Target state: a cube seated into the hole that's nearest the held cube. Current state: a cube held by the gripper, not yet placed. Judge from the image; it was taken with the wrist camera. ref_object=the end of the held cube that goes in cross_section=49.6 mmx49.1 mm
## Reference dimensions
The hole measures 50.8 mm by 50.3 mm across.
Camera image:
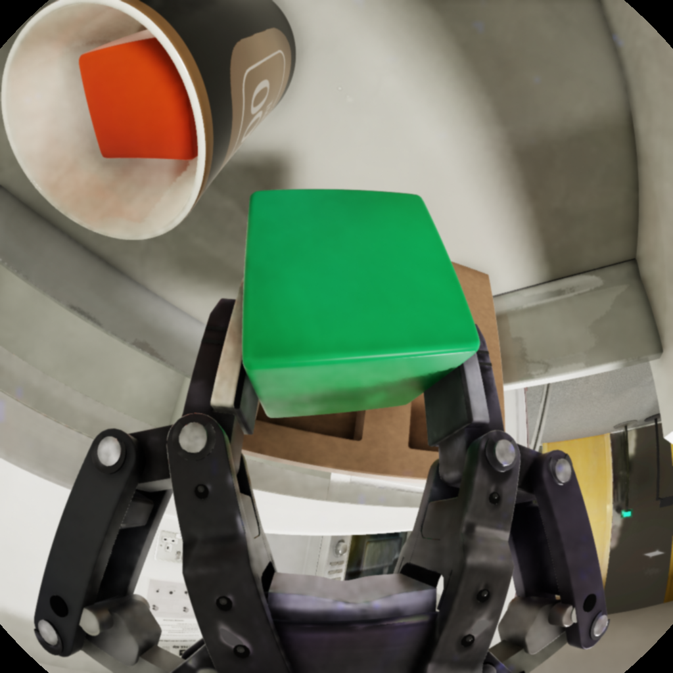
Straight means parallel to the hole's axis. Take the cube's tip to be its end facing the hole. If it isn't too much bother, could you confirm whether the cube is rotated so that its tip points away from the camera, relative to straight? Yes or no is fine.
Yes

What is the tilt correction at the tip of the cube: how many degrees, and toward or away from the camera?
3° toward the camera

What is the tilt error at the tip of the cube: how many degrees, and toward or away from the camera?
3° away from the camera

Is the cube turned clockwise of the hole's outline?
No.

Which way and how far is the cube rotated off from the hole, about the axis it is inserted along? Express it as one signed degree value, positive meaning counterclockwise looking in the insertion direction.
+16°

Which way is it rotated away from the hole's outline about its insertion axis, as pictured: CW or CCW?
CCW

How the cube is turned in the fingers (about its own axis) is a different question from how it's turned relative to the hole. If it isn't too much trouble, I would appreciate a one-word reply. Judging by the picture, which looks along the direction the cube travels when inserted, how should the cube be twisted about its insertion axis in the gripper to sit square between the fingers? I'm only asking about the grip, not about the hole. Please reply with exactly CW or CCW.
CW

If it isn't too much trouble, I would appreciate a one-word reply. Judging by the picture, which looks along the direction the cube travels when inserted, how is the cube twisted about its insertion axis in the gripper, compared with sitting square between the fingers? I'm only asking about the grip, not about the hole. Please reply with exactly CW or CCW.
CCW

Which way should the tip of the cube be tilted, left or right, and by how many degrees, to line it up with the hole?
Left, 3 degrees

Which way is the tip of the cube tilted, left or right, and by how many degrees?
Right, 3 degrees
